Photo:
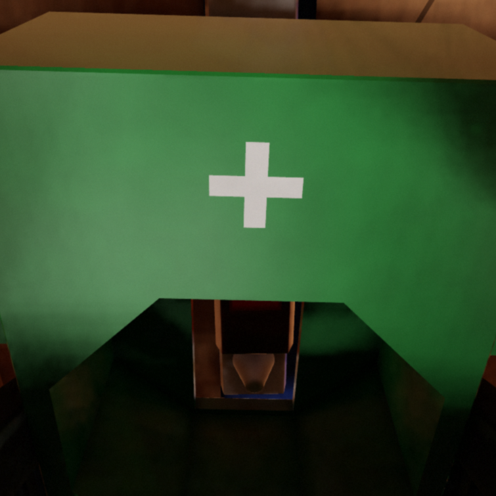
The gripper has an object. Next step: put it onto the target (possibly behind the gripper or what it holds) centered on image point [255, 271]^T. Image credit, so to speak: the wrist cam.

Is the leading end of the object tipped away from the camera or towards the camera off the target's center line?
Towards
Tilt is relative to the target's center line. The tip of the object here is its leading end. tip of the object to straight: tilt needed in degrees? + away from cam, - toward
+3°
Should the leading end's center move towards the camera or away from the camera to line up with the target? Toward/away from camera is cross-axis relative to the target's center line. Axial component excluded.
Towards
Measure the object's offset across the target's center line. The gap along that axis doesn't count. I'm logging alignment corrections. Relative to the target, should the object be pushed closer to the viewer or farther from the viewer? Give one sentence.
It should be pushed closer to the viewer.
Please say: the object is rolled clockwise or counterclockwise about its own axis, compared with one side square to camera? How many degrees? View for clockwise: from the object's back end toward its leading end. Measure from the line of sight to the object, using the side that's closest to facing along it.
1° clockwise
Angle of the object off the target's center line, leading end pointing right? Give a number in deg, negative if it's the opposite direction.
1
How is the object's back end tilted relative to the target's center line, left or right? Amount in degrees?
1° left
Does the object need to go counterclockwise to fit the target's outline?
Yes
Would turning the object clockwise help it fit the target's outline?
No.
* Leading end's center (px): (247, 304)
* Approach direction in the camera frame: [-0.01, -0.47, 0.88]
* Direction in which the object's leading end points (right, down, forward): [0.00, -0.51, 0.86]
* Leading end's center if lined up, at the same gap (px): (256, 287)
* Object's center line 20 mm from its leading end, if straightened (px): (248, 378)
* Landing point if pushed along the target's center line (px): (246, 287)
